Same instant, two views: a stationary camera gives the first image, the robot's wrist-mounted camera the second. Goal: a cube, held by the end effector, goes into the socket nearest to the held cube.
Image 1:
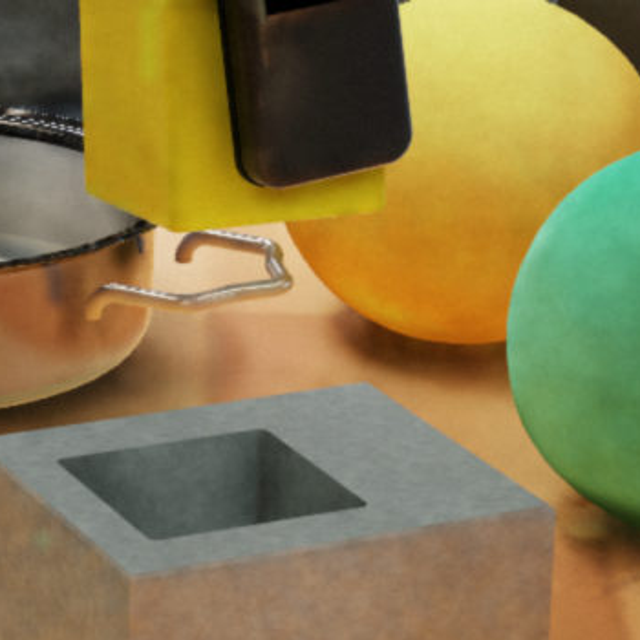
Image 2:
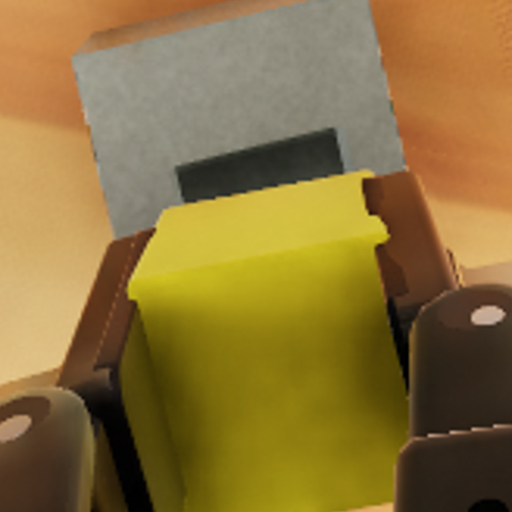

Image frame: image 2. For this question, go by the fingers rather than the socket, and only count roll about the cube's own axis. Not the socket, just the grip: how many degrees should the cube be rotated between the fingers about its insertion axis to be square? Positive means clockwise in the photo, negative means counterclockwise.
-3°

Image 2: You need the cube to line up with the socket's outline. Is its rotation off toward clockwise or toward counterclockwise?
It's off toward clockwise.

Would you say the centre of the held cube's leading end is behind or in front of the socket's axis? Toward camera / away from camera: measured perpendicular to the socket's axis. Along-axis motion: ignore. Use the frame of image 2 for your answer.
in front

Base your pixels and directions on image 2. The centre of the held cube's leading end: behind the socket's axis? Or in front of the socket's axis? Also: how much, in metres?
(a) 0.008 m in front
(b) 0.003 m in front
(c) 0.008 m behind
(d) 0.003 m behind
b

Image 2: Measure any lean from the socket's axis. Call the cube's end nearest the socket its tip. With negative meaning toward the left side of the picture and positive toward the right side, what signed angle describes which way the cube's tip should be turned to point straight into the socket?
-6°
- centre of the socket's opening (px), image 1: [210, 482]
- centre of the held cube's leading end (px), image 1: [233, 204]
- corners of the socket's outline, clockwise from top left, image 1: [53, 459], [264, 428], [370, 505], [151, 541]
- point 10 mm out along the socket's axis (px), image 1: [211, 409]
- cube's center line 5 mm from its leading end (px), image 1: [232, 165]
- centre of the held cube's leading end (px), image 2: [287, 292]
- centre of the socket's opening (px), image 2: [276, 233]
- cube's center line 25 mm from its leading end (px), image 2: [283, 374]
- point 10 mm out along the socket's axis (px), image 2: [281, 251]
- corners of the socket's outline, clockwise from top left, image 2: [168, 168], [343, 124], [382, 296], [209, 343]
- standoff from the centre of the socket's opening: 0.037 m
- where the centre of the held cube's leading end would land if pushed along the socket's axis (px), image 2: [267, 217]
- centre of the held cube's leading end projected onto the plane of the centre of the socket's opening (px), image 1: [227, 476]
